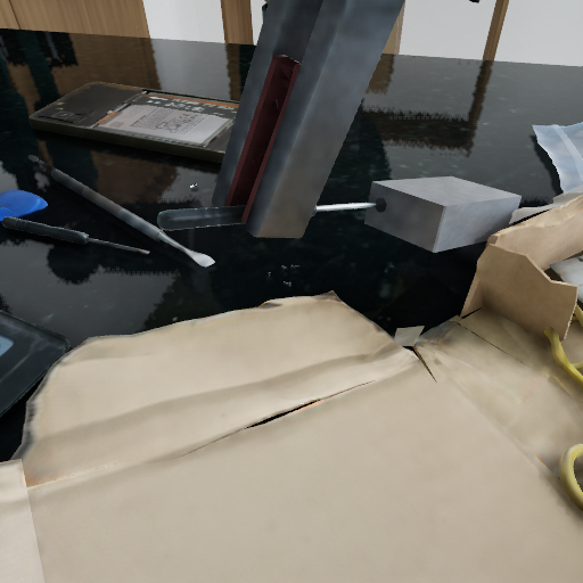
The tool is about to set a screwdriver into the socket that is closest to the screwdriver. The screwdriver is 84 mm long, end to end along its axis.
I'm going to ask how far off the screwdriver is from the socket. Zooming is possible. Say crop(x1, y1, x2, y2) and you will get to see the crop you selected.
crop(290, 150, 410, 270)
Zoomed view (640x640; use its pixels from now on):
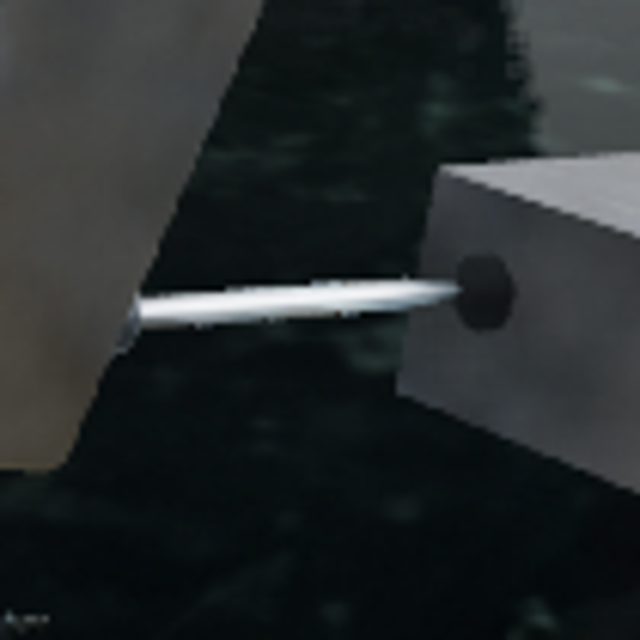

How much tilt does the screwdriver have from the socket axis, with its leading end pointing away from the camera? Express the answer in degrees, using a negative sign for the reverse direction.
6

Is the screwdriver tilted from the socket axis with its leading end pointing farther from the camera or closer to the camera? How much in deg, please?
6° farther
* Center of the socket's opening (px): (482, 292)
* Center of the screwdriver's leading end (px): (454, 289)
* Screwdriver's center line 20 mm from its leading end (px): (258, 305)
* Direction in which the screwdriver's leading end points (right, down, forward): [0.71, -0.17, 0.68]
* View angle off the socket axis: 41°
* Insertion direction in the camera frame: [0.78, -0.18, 0.60]
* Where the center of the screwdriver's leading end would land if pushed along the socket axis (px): (485, 286)
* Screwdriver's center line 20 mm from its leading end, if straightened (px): (234, 313)
